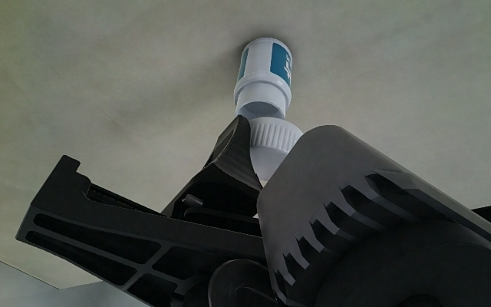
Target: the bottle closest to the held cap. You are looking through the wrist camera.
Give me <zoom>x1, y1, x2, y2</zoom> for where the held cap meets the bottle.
<zoom>180, 60, 350, 230</zoom>
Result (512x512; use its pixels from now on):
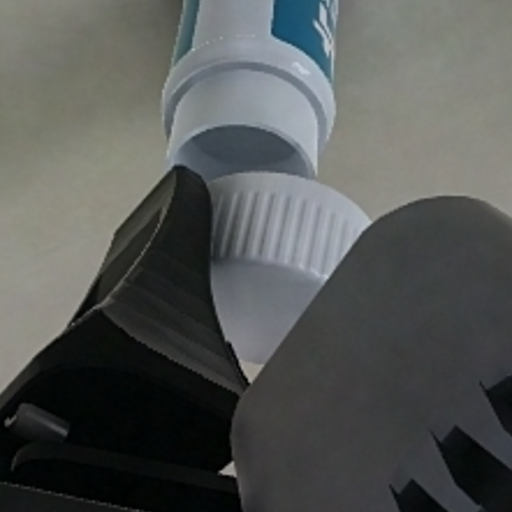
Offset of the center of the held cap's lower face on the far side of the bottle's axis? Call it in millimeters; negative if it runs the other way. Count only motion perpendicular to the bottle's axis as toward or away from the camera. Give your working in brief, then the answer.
Leading end at (278, 234), bottle at (239, 180)
Gap along the axis ≈ 23.8 mm
Pushed straight on, it lands at (284, 150)
Its miss has a component of 34.0 px closer to the camera
Scale that way ≈ 3.84 px/mm
Offset = 34.0 / 3.84 = 8.9 mm
So: -8.9
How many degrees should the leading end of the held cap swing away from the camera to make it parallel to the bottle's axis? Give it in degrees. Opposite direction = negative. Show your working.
Leading end at (278, 234)
10 mm back along its center line: (269, 280)
If it were straight, that would be at (275, 274)
The difference has a component of 7.3 px farther from the camera
At about 3.95 px/mm, that's 7.3 / 3.95 = 1.8 mm
Its back end leans asin(1.8 / 10) = 10° that way, so its leading end points closer to the camera
So: +10
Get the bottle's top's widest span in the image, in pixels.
153 px
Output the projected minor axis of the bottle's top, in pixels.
115 px
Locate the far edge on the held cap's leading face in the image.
(273, 287)
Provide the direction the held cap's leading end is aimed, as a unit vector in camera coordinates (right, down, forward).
[0.20, -0.82, 0.53]
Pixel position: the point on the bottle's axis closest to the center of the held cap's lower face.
(229, 264)
